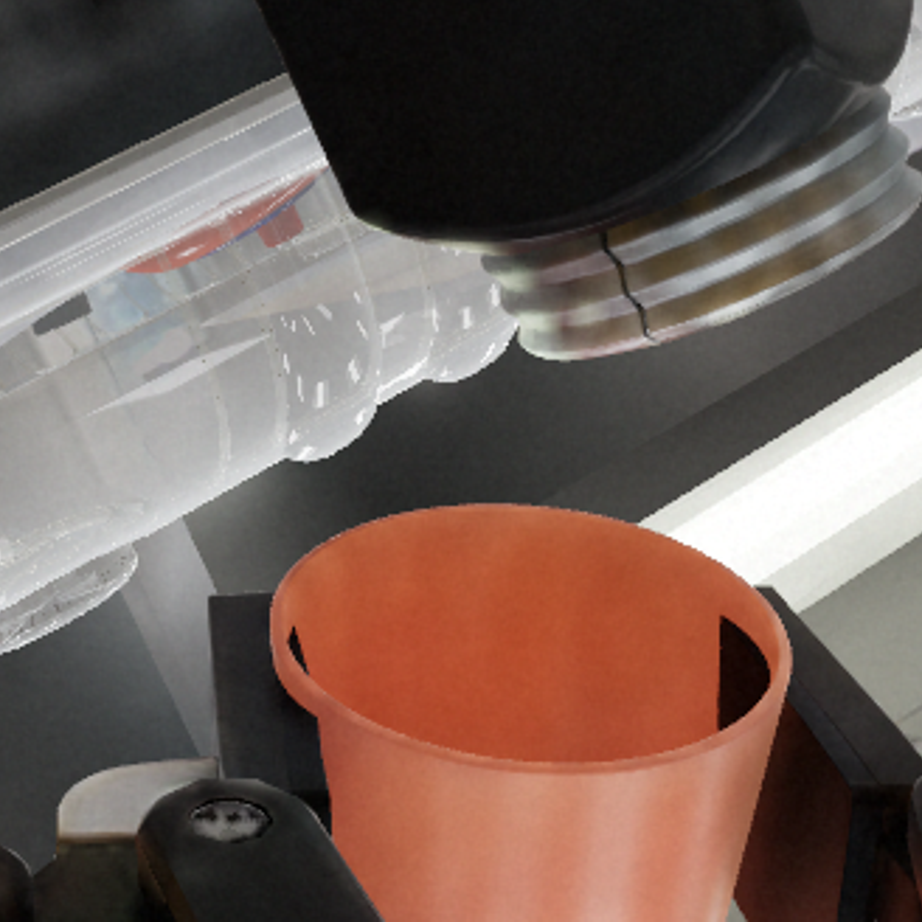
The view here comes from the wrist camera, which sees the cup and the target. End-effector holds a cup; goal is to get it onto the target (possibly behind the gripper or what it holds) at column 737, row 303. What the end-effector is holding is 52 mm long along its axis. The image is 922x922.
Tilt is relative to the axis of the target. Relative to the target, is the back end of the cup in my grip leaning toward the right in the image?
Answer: No
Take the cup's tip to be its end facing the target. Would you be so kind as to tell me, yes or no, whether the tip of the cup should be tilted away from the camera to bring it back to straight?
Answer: Yes
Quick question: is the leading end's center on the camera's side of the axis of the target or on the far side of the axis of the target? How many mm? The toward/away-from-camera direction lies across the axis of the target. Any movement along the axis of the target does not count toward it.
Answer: Far side, 2.2 mm
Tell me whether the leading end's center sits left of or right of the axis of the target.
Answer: Left
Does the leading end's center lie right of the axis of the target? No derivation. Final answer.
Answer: No
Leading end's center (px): [526, 615]
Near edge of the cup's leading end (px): [538, 763]
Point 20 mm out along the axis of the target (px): [838, 543]
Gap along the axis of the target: 16.9 mm
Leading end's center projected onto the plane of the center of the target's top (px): [439, 423]
